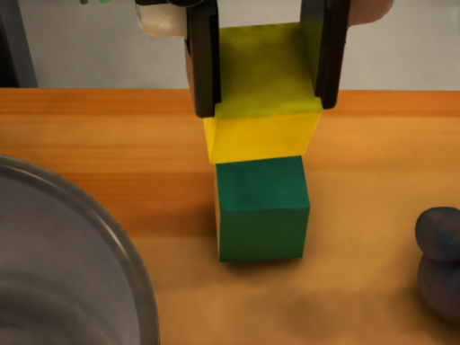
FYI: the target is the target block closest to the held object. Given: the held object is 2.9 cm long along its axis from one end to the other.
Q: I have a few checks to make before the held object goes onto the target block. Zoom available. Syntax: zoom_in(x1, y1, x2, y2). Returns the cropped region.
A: zoom_in(130, 0, 410, 280)
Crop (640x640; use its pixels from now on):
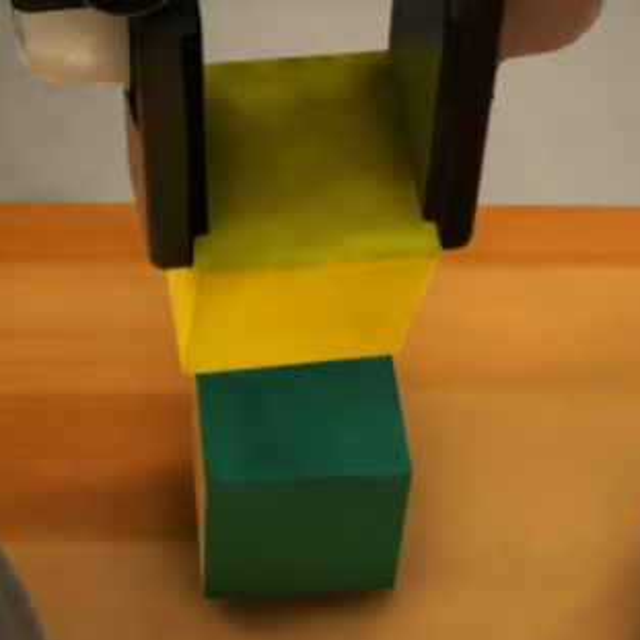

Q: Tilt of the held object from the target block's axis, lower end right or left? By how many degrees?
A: 5.6° left

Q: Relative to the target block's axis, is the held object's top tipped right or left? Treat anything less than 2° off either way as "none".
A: right

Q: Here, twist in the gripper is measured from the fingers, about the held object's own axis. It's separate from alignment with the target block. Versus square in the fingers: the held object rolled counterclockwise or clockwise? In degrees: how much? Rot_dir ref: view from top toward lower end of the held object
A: 0.4° counterclockwise

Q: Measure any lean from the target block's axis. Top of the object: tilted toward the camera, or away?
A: Toward

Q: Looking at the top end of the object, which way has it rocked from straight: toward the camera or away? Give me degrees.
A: Toward the camera, 16.9°

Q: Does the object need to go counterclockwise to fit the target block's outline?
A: No

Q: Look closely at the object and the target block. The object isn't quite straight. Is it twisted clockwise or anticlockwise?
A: anticlockwise

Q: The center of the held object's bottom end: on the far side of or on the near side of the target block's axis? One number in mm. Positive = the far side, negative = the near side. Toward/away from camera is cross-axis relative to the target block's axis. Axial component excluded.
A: 0
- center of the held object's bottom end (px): x=274, y=268
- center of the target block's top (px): x=299, y=398
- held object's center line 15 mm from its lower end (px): x=288, y=214
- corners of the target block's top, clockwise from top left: x=191, y=327, x=387, y=319, x=415, y=474, x=204, y=484
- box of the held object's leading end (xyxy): [152, 167, 398, 377]
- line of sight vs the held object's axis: 28.1°
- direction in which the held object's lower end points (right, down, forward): [-0.09, 0.39, 0.91]
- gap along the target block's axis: 26 mm
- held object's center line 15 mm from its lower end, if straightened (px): x=278, y=186
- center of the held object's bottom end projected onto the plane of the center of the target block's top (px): x=267, y=394
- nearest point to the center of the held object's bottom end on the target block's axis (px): x=308, y=273
